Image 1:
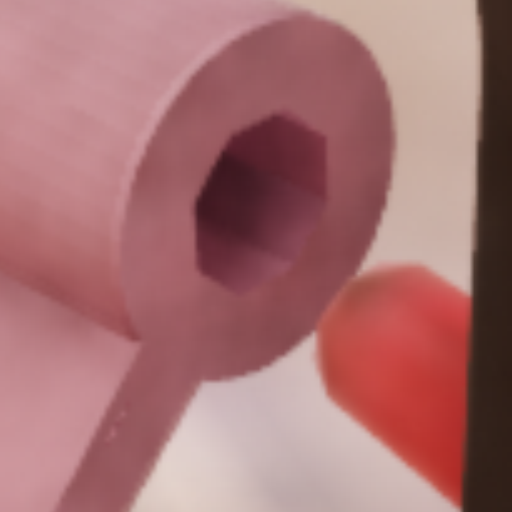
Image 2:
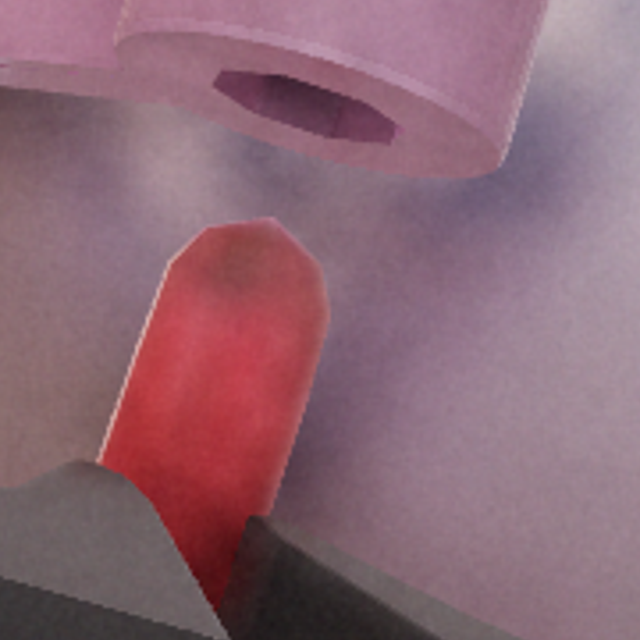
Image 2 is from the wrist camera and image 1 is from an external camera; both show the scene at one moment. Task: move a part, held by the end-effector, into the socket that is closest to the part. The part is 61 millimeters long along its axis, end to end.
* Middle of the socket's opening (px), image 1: [262, 202]
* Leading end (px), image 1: [334, 296]
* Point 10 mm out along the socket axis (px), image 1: [389, 263]
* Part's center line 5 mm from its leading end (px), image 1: [398, 345]
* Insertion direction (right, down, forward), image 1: [-0.71, -0.42, 0.57]
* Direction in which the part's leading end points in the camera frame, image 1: [-0.70, -0.60, 0.39]
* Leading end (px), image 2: [270, 216]
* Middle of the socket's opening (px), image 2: [307, 107]
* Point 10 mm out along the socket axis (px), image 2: [255, 283]
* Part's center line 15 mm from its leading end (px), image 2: [189, 477]
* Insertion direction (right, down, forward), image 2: [0.26, -0.94, 0.20]
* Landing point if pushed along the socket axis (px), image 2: [298, 123]
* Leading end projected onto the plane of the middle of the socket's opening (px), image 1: [267, 263]
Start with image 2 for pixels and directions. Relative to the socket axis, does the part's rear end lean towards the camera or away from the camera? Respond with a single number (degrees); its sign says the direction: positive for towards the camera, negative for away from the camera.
-15
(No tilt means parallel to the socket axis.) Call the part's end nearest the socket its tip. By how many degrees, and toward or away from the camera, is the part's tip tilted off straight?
15 degrees, toward the camera.
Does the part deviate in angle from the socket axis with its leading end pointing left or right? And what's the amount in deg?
Right, 1°
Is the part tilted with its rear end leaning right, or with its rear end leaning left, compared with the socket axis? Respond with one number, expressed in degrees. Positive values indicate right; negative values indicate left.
-1
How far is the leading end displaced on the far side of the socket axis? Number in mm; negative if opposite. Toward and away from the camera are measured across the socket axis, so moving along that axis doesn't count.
+4.0
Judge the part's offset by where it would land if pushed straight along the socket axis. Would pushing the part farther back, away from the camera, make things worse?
Yes
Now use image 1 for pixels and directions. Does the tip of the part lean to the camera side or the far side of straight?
It leans to the camera side, by 10°.
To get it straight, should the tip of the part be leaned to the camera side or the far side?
Lean it 10° to the far side.
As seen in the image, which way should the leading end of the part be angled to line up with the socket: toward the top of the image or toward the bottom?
bottom
